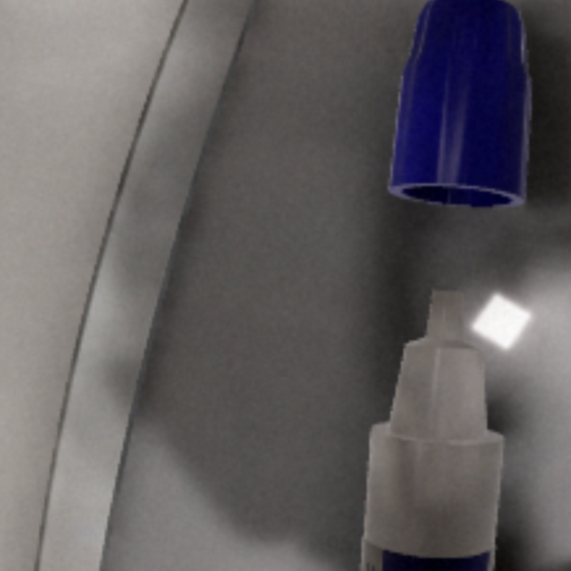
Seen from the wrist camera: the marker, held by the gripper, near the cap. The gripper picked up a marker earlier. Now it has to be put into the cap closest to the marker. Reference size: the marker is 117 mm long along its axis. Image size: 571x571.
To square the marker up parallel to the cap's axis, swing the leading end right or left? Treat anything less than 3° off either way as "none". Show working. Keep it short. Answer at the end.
Leading end at (448, 291)
30 mm back along its center line: (430, 516)
If it were straight, that would be at (428, 515)
The difference has a component of 2.4 px right
At about 7.51 px/mm, that's 2.4 / 7.51 = 0.3 mm
Its back end leans asin(0.3 / 30) = 1° that way, so its leading end points left
Answer: none

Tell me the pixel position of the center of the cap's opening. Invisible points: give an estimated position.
(456, 196)

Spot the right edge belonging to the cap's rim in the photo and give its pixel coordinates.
(512, 201)

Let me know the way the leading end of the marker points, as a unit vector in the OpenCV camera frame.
[0.08, -1.00, 0.03]

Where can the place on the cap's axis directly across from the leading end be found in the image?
(448, 292)

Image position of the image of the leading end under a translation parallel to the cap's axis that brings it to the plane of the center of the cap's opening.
(456, 193)
